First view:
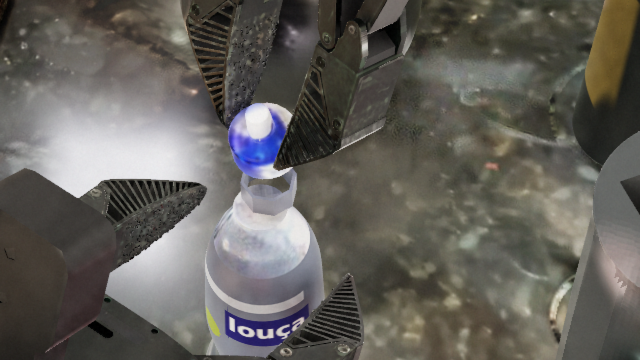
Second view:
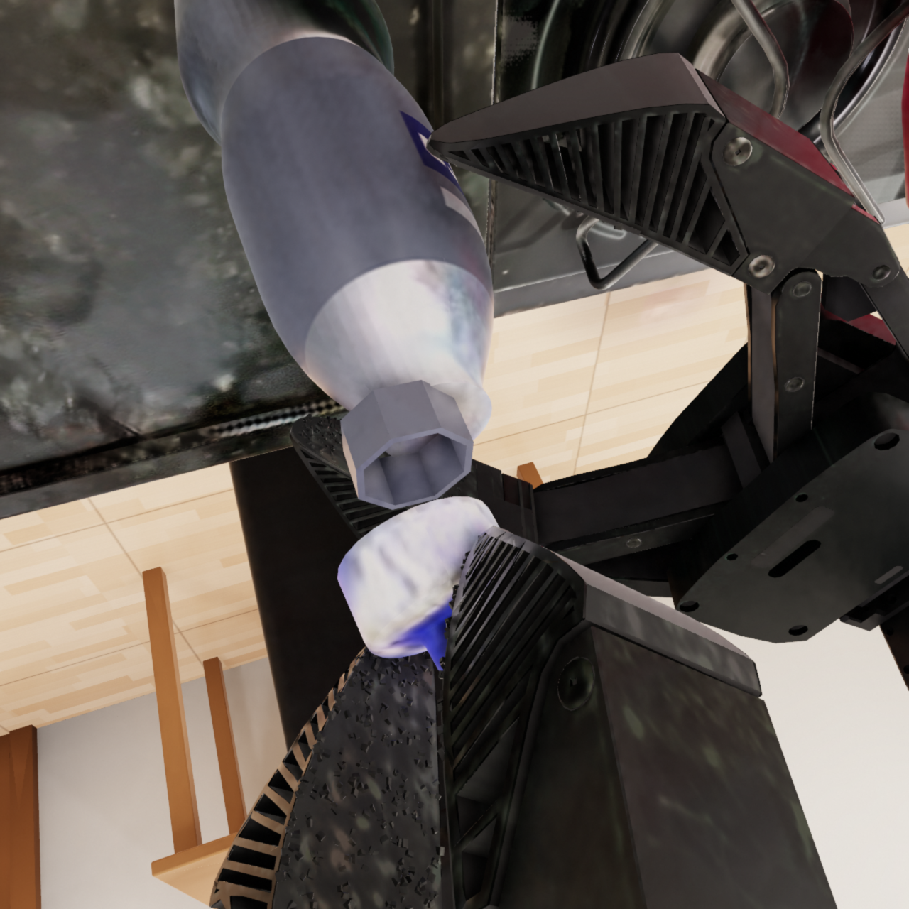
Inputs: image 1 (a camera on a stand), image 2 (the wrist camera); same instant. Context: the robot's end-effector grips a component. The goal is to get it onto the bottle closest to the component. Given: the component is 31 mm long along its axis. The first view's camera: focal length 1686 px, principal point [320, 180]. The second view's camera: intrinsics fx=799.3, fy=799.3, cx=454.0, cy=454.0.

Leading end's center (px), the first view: [267, 149]
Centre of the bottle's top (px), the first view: [268, 178]
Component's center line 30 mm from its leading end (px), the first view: [257, 114]
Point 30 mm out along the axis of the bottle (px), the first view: [266, 137]
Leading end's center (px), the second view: [413, 544]
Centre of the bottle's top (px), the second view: [415, 470]
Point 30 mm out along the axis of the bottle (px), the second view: [467, 607]
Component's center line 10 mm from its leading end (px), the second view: [437, 591]
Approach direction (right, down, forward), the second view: [-0.32, -0.76, 0.56]
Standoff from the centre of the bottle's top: 15 mm
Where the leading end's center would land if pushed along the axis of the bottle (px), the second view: [391, 480]
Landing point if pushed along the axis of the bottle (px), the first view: [268, 168]
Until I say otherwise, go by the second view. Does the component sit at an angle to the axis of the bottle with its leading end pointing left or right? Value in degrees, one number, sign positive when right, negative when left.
-6.1
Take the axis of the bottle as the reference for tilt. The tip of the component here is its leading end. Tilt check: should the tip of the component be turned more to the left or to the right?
right
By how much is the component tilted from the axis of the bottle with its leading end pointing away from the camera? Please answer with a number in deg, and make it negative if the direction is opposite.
-6.5
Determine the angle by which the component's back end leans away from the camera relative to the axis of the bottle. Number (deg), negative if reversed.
6.5
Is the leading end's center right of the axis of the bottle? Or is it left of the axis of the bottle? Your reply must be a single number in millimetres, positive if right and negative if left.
-5
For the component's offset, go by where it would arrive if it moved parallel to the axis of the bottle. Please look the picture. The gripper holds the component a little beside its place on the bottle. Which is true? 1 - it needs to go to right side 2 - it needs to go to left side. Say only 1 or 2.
1
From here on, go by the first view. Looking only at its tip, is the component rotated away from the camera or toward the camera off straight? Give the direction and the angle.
Away from the camera, 5.9°
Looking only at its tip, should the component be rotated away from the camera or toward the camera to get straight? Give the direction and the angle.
Toward the camera, 5.9°
